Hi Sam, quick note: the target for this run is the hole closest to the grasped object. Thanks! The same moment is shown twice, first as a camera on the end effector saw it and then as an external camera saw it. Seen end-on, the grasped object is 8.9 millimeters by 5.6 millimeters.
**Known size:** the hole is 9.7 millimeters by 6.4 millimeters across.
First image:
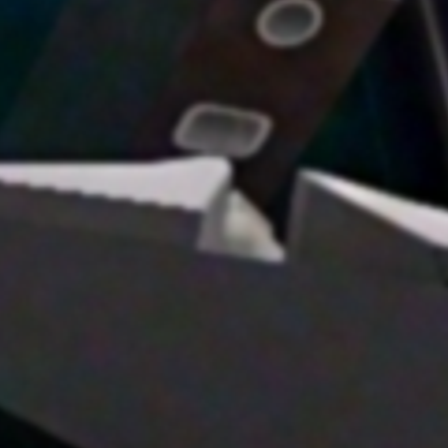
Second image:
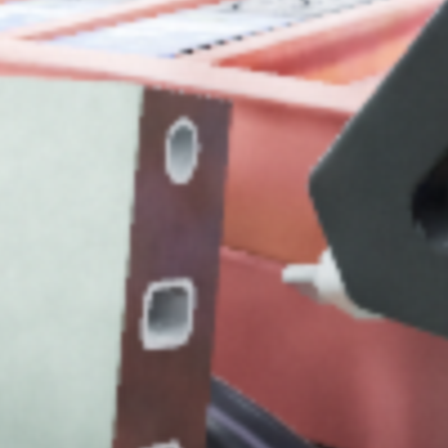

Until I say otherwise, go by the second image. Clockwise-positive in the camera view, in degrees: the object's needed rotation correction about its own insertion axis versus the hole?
-25.2°
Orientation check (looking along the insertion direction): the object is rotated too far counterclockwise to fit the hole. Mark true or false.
False
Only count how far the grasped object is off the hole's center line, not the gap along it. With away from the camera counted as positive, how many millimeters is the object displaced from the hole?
-4 mm
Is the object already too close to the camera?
Yes
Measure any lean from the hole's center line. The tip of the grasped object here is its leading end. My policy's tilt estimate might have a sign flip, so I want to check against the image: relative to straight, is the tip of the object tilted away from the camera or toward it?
The tip is tilted away from the camera.
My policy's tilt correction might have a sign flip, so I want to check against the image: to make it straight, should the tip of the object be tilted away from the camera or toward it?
The tip should be tilted toward the camera.
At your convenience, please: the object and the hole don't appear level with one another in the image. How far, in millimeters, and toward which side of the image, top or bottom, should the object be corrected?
Toward the bottom, 5 mm
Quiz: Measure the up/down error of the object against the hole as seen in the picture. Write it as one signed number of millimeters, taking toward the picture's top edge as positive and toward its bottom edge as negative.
+5 mm
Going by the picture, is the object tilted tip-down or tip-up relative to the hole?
tip-down
